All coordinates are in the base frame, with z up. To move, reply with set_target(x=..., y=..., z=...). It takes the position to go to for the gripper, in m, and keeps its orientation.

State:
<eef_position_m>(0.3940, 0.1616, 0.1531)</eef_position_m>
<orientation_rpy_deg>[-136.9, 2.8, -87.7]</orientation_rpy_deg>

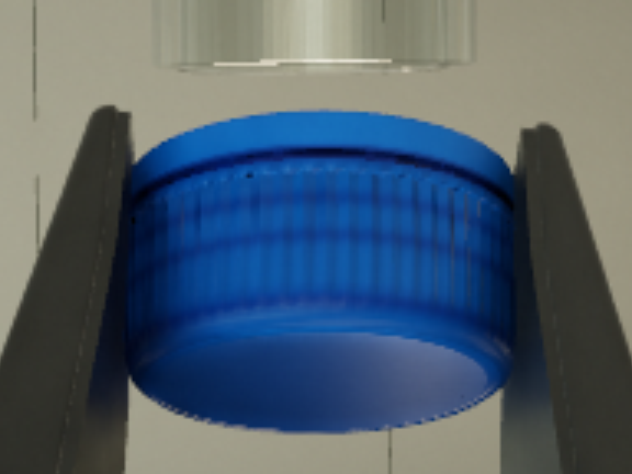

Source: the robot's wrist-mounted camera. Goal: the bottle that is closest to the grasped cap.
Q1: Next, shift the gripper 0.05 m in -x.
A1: set_target(x=0.3440, y=0.1616, z=0.1531)
